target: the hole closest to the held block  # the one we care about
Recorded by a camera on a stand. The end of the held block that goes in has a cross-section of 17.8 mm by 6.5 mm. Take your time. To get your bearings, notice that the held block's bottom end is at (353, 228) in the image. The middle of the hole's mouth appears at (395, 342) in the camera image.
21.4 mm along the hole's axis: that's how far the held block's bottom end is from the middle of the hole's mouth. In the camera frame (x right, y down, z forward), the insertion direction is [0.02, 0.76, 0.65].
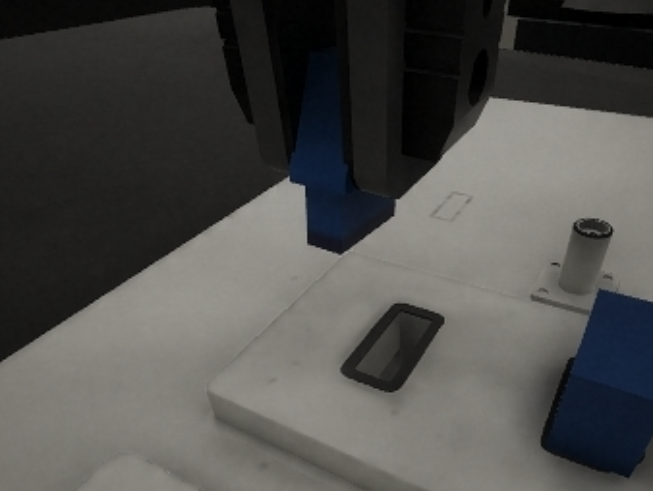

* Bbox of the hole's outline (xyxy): [352, 308, 434, 383]
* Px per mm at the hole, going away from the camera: 3.6
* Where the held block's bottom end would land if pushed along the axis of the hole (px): (358, 326)
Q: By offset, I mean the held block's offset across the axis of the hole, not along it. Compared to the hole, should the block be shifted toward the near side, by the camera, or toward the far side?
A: Toward the near side, 5.0 mm.
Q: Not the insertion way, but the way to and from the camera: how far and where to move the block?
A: 5.0 mm closer to the camera
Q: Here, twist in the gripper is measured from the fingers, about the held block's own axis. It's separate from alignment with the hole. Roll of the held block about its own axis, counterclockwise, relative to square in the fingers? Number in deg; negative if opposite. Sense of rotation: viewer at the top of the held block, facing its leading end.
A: 0
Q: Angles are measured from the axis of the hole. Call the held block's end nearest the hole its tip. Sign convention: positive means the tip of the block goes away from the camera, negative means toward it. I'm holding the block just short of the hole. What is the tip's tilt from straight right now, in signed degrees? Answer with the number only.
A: -4
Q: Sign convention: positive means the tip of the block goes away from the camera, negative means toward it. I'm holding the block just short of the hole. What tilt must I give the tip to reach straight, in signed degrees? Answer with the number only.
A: 4
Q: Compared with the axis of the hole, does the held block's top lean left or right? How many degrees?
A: Right, 3°
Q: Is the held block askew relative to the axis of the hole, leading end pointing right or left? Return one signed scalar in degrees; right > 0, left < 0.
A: -3
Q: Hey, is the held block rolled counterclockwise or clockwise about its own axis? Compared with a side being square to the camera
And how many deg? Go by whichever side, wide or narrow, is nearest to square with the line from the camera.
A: Clockwise, 31°
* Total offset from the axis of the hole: 8.6 mm
